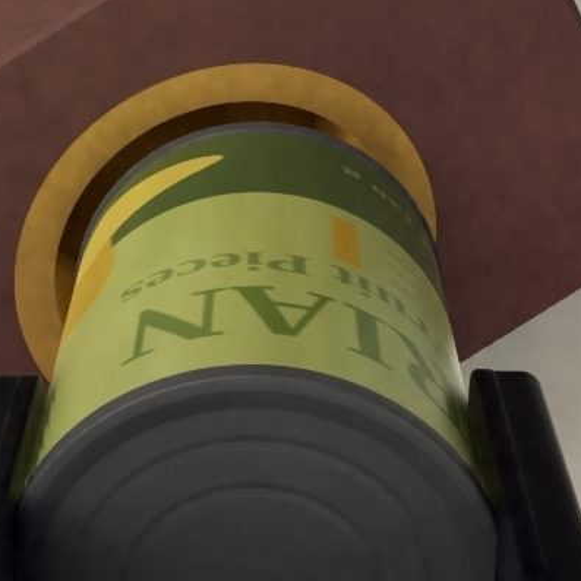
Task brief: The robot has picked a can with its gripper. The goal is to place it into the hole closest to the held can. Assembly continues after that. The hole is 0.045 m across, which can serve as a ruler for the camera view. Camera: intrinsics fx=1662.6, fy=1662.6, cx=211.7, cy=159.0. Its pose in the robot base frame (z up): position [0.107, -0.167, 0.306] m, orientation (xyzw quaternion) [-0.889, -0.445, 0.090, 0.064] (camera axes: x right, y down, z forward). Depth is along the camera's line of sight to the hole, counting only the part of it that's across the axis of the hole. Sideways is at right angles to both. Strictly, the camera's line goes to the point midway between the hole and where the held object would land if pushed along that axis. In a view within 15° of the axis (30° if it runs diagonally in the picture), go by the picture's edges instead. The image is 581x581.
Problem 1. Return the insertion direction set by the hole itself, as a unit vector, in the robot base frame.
[-0.66, 0.09, -0.75]

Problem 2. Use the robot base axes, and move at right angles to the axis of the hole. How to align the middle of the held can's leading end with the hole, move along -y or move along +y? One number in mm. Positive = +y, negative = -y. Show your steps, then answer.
Move right ≈ -1.4 mm, along [0.15, 0.99, -0.02]
Move to the far side ≈ 2.0 mm, along [0.74, -0.12, -0.67]
y: -1.4 × 0.99 + 2.0 × -0.12 = -1.6 mm
=> -1.6

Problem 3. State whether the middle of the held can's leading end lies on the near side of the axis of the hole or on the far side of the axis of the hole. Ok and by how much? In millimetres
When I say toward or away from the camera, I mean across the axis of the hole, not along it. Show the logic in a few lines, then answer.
Leading end at [258, 293], hole at [231, 265]
Gap along the axis ≈ 11.3 mm
Pushed straight in, it lands at [234, 248]
Its miss has a component of 13.3 px to the near side
Scale that way ≈ 6.72 px/mm
Offset = 13.3 / 6.72 = 2.0 mm
=> near side, 2.0 mm

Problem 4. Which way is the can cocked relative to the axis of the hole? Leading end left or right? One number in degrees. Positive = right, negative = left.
12

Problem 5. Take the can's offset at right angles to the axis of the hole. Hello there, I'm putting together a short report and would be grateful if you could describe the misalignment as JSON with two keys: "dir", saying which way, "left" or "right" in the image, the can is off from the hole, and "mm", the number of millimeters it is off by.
{"dir": "right", "mm": 1.4}

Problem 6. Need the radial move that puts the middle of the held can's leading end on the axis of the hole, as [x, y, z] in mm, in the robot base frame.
[1.2, -1.6, -1.3]

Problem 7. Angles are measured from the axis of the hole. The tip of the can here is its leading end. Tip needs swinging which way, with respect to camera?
Toward the camera.

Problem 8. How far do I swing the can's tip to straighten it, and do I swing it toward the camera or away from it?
11°, toward the camera

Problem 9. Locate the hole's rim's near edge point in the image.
[156, 125]

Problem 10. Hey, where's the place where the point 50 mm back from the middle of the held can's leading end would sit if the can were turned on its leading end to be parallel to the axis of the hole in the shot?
[400, 557]
